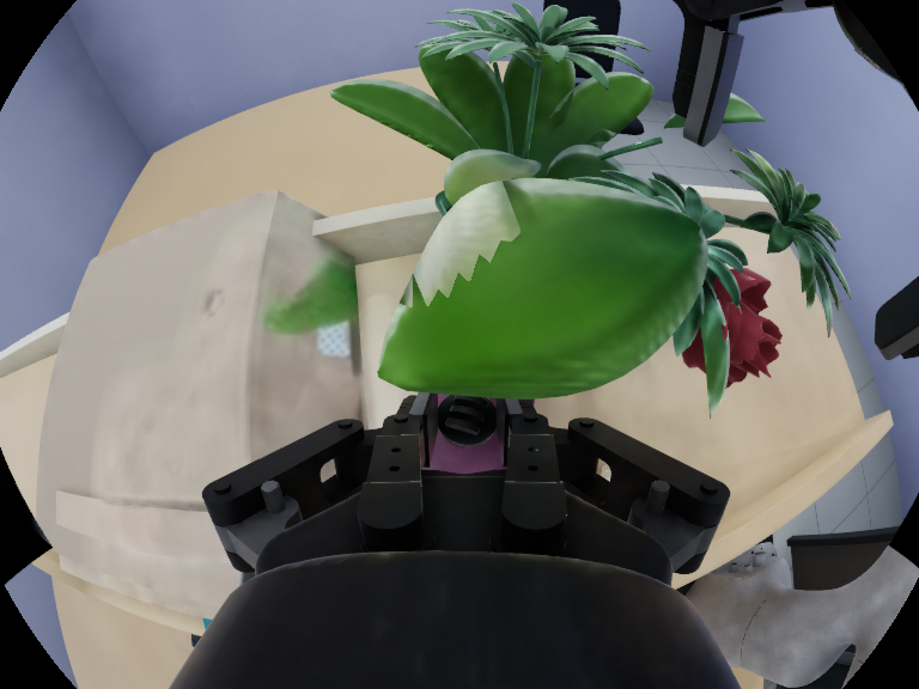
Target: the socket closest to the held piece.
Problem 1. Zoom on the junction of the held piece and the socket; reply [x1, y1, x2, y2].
[390, 380, 520, 510]
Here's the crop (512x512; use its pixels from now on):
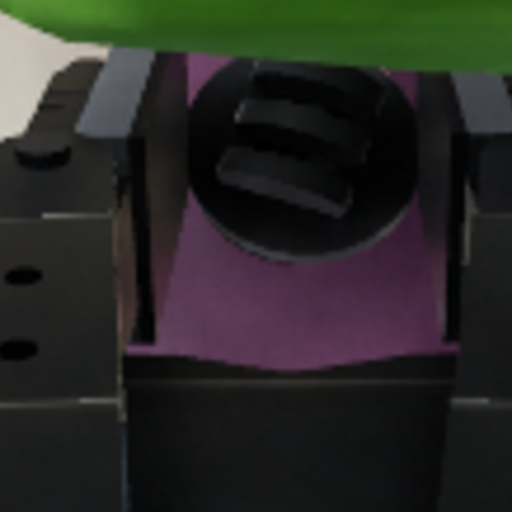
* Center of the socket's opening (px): (298, 167)
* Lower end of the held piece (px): (302, 161)
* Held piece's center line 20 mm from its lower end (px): (300, 119)
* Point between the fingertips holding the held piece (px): (300, 119)
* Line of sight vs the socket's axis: 12°

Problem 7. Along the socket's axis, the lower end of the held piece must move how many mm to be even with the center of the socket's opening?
Unclear when looking along the axis: roughly 5 to 26 mm. A side view would help.
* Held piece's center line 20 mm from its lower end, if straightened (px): (302, 122)
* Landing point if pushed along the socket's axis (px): (303, 193)

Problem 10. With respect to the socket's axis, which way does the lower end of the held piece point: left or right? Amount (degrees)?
0°

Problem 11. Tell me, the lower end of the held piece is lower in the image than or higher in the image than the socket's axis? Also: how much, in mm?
Lower, 4 mm

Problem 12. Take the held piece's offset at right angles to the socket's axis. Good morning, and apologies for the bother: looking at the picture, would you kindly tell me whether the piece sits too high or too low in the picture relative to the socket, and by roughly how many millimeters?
Too low, by 4 mm
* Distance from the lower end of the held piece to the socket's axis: 4 mm
